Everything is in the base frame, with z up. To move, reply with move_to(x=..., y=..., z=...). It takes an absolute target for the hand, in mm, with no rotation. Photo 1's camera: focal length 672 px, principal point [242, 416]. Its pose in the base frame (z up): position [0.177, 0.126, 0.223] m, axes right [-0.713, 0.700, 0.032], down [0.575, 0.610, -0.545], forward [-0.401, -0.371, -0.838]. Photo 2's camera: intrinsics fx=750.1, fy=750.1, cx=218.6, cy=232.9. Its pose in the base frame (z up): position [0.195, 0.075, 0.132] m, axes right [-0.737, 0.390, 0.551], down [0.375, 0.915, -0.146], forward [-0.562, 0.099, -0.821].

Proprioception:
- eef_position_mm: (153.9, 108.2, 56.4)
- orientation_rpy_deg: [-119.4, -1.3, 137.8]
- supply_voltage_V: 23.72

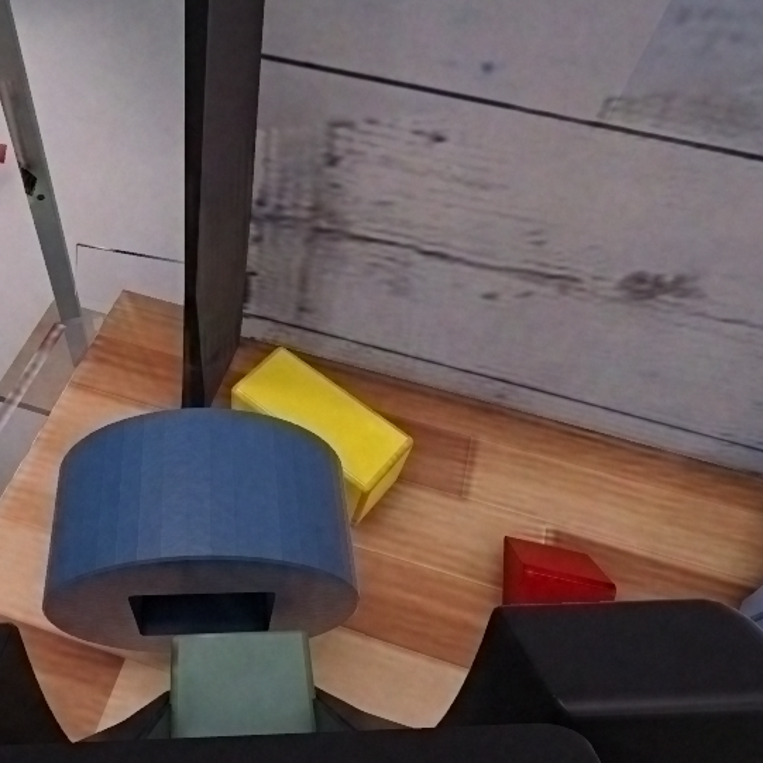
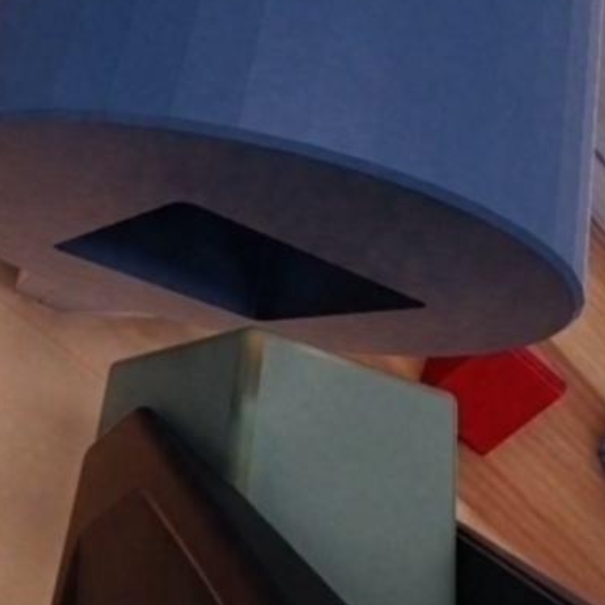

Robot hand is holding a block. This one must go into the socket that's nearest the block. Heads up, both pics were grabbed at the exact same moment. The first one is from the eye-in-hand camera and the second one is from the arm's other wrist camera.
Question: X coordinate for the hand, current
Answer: 153.9 mm
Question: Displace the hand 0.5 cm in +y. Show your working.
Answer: Now at (153.9, 108.2, 56.4)
Move by (0.0, 5.0, 0.0)
x: 153.9 + 0.0 = 153.9
y: 108.2 + 5.0 = 113.2
z: 56.4 + 0.0 = 56.4
=> move_to(x=153.9, y=113.2, z=56.4)
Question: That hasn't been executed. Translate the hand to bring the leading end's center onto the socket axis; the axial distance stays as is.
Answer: move_to(x=159.9, y=102.7, z=54.5)
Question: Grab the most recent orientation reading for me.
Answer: [-119.4, -1.3, 137.8]
